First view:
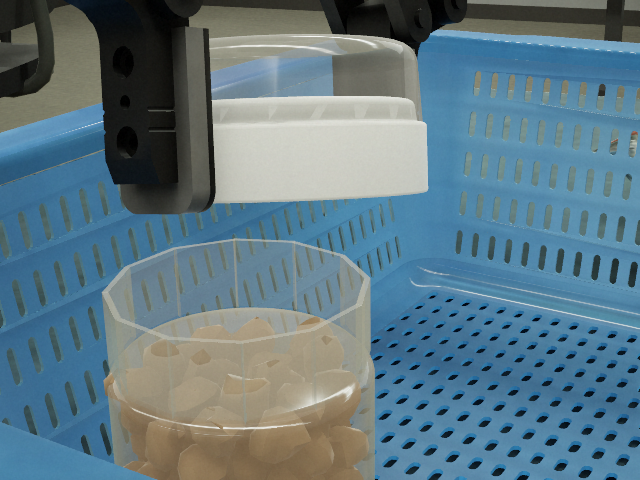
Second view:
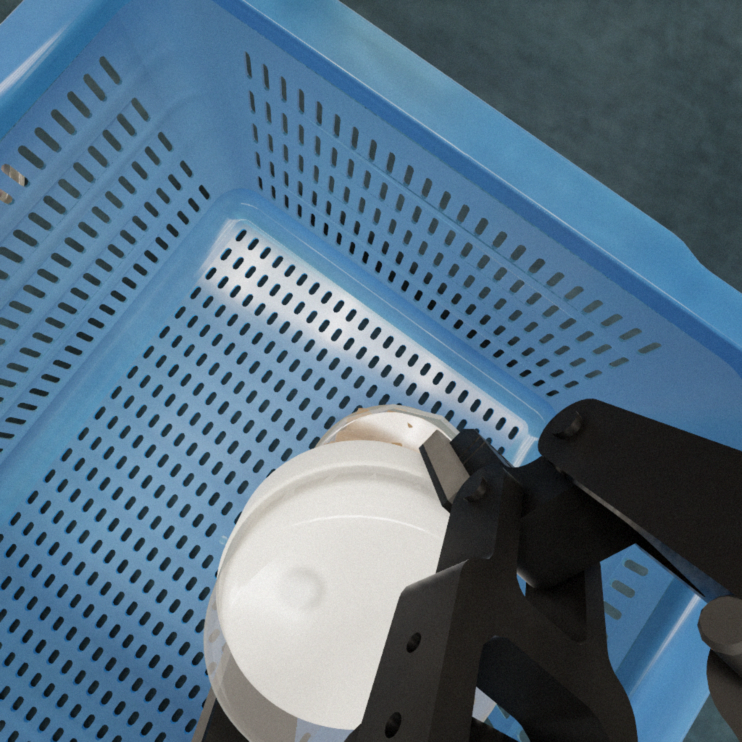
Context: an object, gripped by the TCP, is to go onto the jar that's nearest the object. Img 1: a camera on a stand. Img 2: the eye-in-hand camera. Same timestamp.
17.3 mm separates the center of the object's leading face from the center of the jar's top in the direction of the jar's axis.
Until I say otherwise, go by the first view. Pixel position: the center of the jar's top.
(237, 284)

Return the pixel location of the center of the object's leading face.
(283, 195)

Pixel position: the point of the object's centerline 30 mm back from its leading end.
(278, 68)

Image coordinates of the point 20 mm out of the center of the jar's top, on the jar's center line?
(233, 202)

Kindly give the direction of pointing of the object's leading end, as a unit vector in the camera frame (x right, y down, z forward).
[0.03, 1.00, 0.08]

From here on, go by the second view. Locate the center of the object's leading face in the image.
(359, 561)

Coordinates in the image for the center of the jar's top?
(396, 504)

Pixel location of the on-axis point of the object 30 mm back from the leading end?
(360, 640)

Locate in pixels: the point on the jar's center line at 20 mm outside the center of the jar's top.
(402, 516)

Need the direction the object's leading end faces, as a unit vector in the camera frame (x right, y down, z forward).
[-0.03, -0.17, 0.99]

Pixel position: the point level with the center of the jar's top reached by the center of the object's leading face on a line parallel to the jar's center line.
(358, 545)

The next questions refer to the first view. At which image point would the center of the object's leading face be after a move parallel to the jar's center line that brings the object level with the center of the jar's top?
(285, 263)

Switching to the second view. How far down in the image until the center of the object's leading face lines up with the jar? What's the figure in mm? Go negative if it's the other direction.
-12

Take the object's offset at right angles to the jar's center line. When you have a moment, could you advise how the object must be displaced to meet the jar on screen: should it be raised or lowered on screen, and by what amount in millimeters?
Raised, 12 mm

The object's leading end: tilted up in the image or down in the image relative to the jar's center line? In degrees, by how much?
Up, 16.0 deg

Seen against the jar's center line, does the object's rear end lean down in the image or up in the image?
Down

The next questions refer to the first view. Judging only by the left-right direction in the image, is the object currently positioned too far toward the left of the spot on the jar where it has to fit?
No

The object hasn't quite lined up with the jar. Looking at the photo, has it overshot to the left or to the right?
It has overshot to the right.

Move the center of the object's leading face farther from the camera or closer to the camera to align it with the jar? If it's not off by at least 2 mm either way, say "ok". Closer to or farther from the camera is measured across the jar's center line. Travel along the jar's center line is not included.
Closer

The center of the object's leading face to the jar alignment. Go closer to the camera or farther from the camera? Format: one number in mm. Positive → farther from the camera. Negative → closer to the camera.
-12
